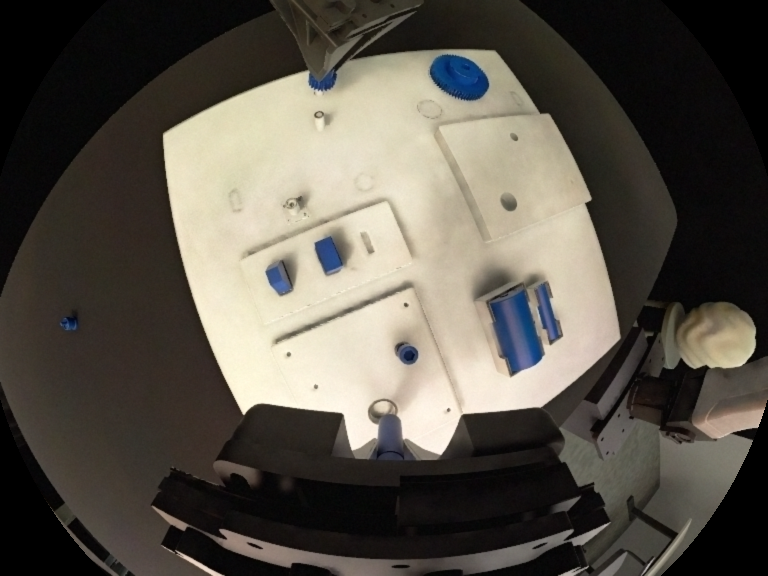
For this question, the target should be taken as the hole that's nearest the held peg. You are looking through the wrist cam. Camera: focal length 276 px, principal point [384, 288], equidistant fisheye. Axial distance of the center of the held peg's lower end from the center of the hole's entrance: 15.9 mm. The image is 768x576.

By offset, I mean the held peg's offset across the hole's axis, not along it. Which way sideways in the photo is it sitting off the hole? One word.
right
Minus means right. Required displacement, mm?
2 mm
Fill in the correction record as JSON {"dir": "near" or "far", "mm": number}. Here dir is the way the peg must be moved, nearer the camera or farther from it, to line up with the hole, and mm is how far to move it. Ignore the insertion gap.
{"dir": "near", "mm": 3}
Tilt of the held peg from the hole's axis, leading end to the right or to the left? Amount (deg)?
Right, 9.6°
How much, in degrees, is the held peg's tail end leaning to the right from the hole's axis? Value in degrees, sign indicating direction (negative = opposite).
-9.6
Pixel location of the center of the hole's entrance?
[383, 412]
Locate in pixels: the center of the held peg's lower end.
[390, 423]
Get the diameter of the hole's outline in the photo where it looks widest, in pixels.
25 px
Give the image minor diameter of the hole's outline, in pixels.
22 px
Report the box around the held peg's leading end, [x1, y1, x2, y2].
[378, 413, 401, 433]
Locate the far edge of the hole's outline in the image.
[387, 422]
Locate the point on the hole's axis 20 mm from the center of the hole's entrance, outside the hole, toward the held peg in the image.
[387, 423]
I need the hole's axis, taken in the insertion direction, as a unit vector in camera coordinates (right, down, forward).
[-0.16, 0.04, 0.99]
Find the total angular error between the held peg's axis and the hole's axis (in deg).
10.1°
